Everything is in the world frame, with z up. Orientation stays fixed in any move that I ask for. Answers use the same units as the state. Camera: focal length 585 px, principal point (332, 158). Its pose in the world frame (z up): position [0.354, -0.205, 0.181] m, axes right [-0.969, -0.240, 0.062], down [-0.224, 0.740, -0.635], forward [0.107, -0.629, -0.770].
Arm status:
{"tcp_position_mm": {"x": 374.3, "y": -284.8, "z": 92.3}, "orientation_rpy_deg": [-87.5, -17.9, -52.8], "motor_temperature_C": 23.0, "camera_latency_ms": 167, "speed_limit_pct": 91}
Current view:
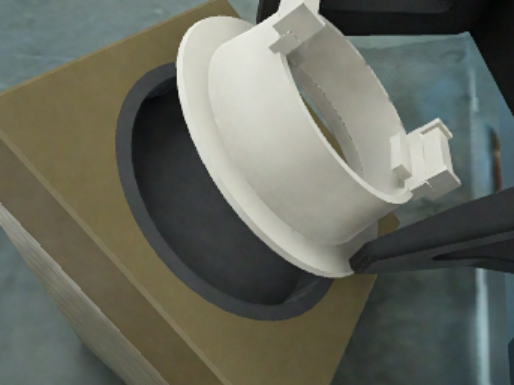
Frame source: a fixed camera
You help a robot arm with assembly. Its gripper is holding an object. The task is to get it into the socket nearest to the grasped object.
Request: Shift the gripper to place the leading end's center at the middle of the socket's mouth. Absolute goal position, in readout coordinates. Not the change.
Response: {"x": 385.7, "y": -287.3, "z": 71.1}
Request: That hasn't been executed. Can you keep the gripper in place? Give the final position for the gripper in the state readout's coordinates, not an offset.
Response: {"x": 374.3, "y": -284.8, "z": 92.3}
